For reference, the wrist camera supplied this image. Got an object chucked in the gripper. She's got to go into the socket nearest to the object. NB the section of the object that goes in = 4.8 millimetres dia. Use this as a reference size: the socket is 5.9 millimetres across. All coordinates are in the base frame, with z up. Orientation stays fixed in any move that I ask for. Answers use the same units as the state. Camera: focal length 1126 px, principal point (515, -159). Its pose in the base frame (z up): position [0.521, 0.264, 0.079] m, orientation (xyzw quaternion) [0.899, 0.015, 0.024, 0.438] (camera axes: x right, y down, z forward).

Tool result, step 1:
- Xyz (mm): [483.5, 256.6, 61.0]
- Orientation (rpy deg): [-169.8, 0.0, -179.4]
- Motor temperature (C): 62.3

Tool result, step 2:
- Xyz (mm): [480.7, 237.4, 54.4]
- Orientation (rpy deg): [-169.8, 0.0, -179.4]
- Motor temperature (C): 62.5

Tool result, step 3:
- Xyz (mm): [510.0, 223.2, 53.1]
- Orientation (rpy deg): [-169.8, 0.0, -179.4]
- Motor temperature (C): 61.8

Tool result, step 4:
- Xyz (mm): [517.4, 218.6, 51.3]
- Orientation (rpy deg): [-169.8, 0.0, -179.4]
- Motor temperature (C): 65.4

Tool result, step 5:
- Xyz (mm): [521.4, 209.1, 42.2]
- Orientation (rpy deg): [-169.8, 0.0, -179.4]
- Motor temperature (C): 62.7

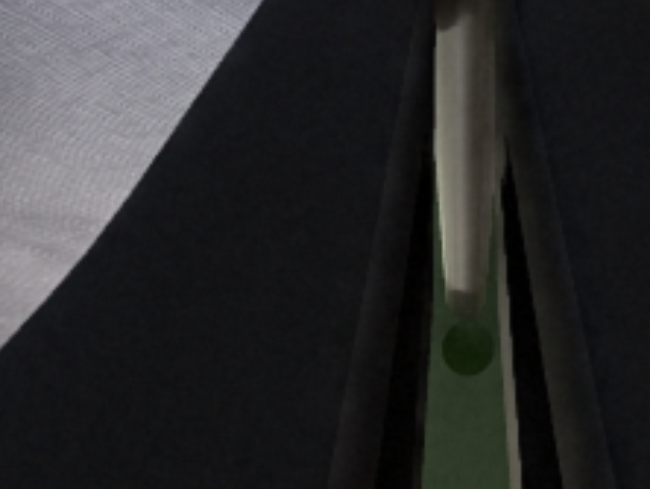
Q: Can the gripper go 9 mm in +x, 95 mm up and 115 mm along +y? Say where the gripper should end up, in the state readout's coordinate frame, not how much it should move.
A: [530.4, 324.1, 137.2]
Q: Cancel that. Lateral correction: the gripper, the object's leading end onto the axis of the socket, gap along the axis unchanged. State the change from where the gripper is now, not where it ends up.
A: [0.3, 0.0, 4.3]
